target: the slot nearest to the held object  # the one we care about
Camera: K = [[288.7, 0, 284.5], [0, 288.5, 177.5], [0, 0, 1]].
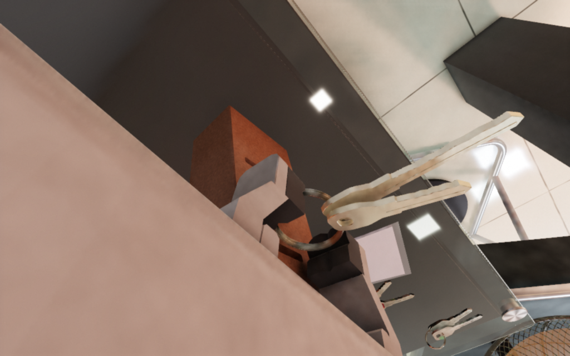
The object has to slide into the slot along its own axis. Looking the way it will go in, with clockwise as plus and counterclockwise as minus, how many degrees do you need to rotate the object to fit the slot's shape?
-22°

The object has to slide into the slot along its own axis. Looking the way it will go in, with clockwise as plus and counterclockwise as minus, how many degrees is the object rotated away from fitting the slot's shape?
+22°

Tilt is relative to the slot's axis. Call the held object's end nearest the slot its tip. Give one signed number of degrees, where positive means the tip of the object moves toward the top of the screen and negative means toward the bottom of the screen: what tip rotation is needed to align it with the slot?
-9

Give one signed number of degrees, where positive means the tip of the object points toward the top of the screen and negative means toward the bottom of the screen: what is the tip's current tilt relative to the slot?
9

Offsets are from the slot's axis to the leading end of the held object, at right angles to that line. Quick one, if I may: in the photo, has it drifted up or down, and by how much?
Up, 4.7 mm

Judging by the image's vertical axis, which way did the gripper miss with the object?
Up

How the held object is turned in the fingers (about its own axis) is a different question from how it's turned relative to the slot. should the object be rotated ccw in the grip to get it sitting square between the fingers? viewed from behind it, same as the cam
yes

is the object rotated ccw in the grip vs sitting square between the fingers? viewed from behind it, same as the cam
no

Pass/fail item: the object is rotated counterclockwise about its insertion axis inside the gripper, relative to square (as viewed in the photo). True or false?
False
